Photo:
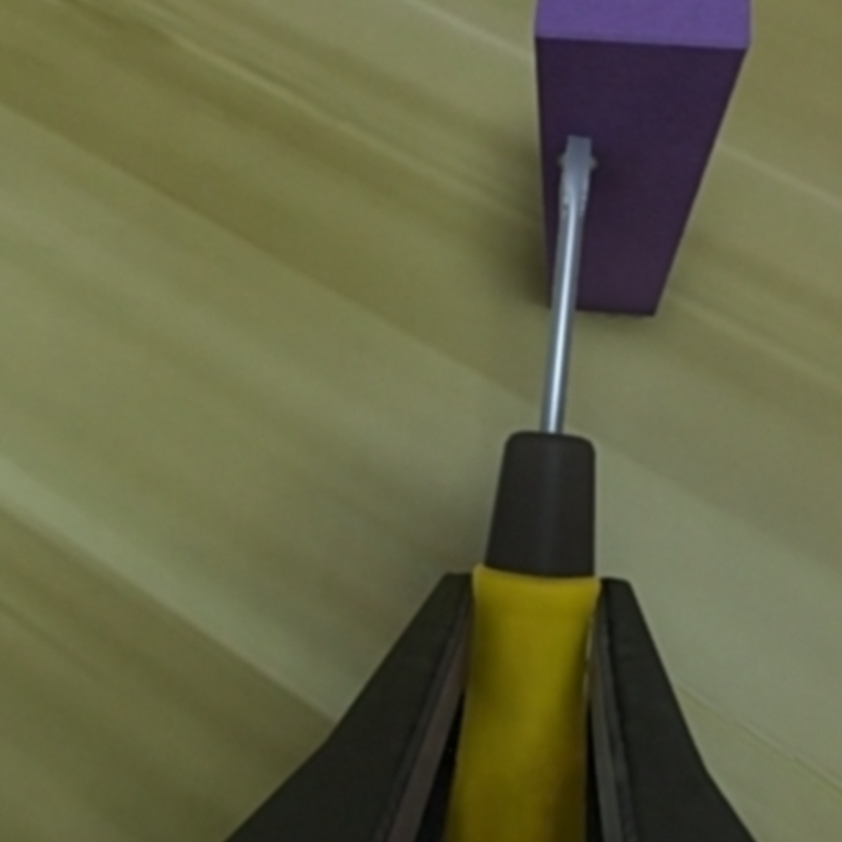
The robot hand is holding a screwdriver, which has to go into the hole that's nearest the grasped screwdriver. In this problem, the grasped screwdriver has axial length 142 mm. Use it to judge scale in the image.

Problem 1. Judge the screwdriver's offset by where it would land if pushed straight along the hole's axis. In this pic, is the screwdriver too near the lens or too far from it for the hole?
Too near
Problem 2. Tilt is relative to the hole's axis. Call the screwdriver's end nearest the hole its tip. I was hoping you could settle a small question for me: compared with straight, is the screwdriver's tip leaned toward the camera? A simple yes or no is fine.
Yes
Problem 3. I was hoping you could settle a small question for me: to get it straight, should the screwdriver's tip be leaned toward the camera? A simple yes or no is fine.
No
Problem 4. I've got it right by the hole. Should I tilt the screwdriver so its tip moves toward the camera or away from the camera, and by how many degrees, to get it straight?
Tip away from the camera, 8.2°
